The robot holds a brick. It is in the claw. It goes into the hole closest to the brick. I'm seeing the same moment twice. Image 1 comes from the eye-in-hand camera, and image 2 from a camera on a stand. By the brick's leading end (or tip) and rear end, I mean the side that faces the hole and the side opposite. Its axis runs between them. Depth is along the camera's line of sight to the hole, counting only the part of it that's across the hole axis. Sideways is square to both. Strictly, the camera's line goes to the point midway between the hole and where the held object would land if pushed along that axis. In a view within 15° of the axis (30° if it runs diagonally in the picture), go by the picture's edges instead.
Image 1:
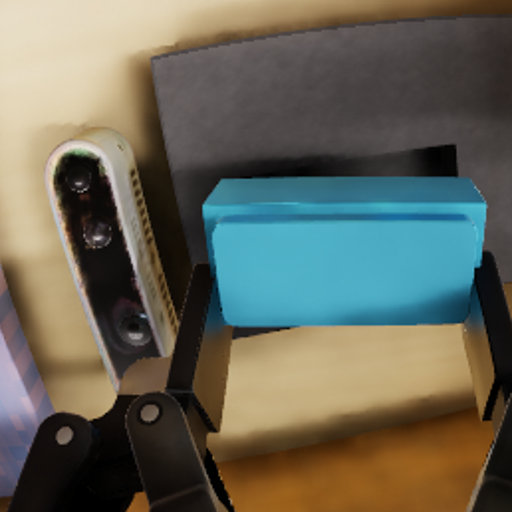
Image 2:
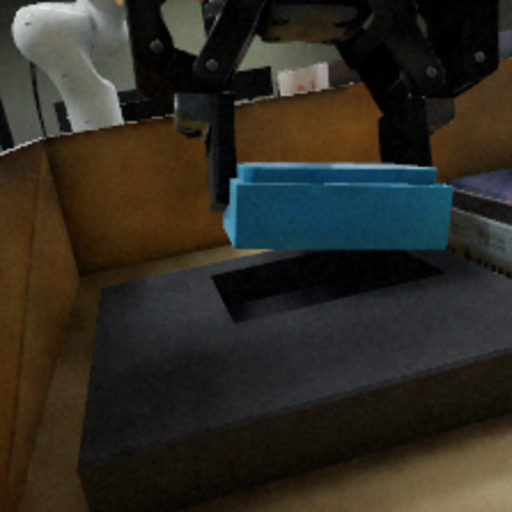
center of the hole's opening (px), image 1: [348, 222]
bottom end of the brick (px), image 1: [345, 234]
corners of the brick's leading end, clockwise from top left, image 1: [220, 179], [470, 177], [460, 286], [233, 288]
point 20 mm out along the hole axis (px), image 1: [361, 244]
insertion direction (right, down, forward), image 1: [-0.23, -0.35, 0.91]
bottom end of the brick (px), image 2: [323, 237]
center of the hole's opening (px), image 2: [317, 274]
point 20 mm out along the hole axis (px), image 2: [312, 219]
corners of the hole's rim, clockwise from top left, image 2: [210, 275], [379, 237], [446, 273], [234, 324]
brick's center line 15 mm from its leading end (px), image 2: [327, 192]
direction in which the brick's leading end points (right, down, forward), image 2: [-0.01, 0.98, 0.19]
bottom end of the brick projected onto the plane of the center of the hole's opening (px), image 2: [326, 274]
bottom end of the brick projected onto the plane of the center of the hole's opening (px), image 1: [337, 220]
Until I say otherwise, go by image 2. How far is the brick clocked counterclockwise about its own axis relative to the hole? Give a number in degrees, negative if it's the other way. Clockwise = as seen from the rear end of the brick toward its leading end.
-6.6
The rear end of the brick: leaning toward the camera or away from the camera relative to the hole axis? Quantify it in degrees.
away, 8.5°
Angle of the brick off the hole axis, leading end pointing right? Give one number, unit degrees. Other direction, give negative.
-8.5
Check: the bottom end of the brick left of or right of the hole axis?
right
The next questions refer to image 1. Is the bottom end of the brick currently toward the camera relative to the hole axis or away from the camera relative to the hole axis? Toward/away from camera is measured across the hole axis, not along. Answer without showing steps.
toward
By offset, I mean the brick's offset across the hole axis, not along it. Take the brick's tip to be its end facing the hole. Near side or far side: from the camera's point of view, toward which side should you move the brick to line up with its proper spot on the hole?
Far side
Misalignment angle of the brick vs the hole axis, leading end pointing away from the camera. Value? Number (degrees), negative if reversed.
0.0
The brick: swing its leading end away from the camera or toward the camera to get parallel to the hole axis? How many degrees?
0.0°
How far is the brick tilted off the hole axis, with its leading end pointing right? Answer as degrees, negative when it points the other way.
11.9
